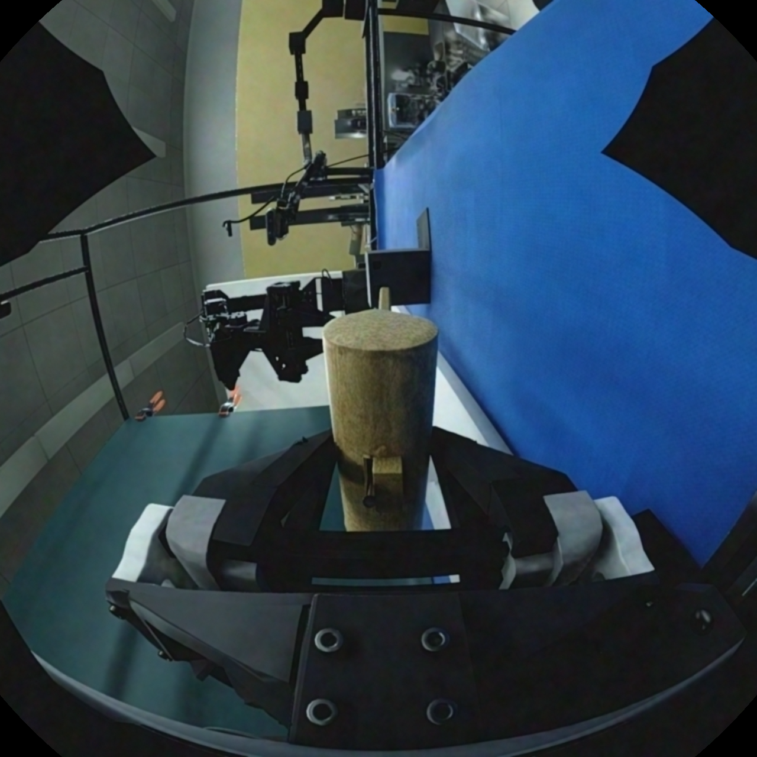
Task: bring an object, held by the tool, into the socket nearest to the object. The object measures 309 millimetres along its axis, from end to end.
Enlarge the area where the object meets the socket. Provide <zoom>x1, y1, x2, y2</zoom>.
<zoom>320, 230, 420, 330</zoom>
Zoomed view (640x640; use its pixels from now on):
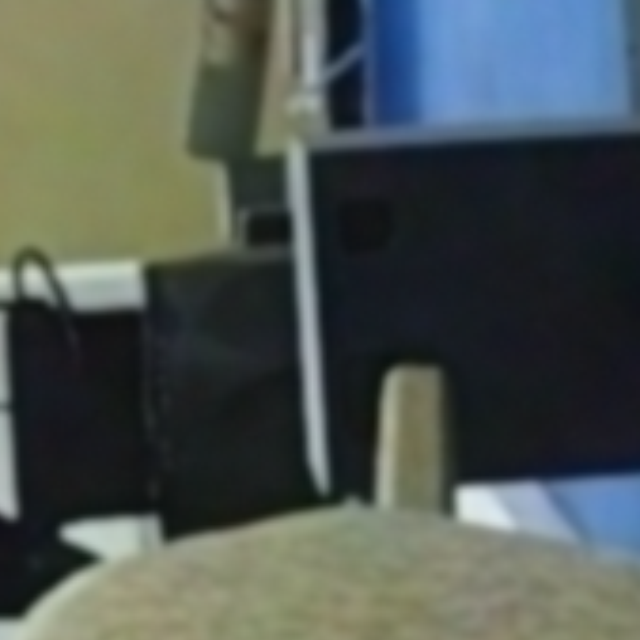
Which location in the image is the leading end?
[421, 408]
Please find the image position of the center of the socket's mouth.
[376, 399]
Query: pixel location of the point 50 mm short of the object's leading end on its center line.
[421, 482]
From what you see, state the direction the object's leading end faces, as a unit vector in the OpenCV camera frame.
[0.02, -0.48, 0.88]
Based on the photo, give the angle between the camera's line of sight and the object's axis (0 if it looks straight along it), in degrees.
14°
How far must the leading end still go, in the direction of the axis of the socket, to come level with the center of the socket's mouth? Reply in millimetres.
Hard to tell at this size: about 13 to 57 mm. A closer look would help.
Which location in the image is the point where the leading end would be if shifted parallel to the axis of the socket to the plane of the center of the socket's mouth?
[399, 374]
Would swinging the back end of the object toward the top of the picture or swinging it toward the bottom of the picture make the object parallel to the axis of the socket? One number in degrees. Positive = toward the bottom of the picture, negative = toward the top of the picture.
-1
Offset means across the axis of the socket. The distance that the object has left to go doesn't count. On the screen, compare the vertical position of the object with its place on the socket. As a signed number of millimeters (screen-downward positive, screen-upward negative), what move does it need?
+5.1 mm
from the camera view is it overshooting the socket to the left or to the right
to the right
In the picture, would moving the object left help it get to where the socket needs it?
Yes
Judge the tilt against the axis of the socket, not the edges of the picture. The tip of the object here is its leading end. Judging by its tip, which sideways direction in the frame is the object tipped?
Right
